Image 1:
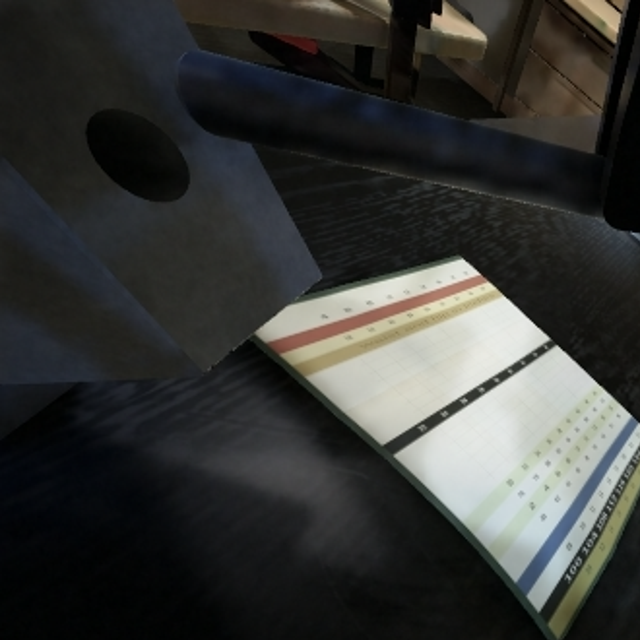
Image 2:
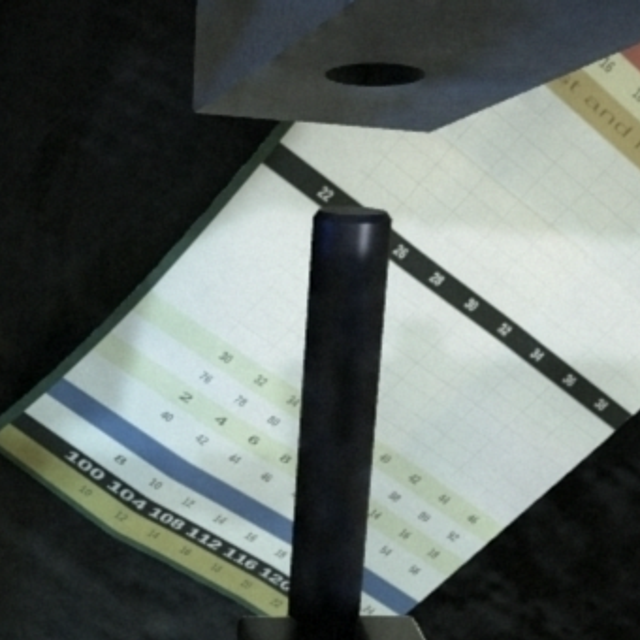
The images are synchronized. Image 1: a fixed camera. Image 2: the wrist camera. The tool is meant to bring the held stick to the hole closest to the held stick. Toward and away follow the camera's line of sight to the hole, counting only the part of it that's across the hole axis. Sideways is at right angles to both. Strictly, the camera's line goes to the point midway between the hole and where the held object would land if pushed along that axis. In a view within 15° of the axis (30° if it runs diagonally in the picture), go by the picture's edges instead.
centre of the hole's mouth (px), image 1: x=143, y=158
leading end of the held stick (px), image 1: x=202, y=93
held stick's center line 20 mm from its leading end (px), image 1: x=401, y=140
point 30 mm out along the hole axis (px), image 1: x=378, y=155
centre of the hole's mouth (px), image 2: x=375, y=75
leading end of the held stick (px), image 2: x=352, y=210
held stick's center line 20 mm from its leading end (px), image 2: x=339, y=397
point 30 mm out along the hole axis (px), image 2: x=361, y=352
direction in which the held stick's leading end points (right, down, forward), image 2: [0.02, -0.94, -0.34]
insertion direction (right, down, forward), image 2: [0.04, -1.00, -0.08]
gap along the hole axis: 15.8 mm
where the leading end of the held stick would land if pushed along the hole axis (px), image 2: x=360, y=55
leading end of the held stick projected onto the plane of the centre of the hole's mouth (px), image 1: x=50, y=93
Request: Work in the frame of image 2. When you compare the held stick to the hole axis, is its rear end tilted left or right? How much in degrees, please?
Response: 1° left
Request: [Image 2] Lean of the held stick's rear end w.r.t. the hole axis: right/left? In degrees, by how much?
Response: 1° left
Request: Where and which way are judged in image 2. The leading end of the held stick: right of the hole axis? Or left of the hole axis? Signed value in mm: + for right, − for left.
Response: -1.6
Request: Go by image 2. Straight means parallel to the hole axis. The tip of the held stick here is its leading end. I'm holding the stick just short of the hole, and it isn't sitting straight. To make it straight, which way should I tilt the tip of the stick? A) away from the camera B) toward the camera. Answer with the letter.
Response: A
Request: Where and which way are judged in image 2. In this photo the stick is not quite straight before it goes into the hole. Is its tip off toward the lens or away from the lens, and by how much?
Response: Toward the lens, 15°
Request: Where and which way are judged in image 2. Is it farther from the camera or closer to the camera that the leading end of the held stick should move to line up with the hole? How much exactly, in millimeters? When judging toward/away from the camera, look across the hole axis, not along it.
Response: 8.5 mm farther
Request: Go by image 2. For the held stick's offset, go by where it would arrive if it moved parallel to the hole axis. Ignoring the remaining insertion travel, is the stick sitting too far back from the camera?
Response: No.
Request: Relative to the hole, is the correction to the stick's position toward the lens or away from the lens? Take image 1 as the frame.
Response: Away from the lens
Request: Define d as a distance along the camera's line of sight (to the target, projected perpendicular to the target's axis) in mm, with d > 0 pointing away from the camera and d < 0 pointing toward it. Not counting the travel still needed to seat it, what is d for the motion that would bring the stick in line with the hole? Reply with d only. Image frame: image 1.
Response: 5.5
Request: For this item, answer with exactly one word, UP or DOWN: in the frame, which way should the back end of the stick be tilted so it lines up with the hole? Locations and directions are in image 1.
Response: UP
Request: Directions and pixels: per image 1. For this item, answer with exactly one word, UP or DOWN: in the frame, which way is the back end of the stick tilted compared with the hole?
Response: DOWN
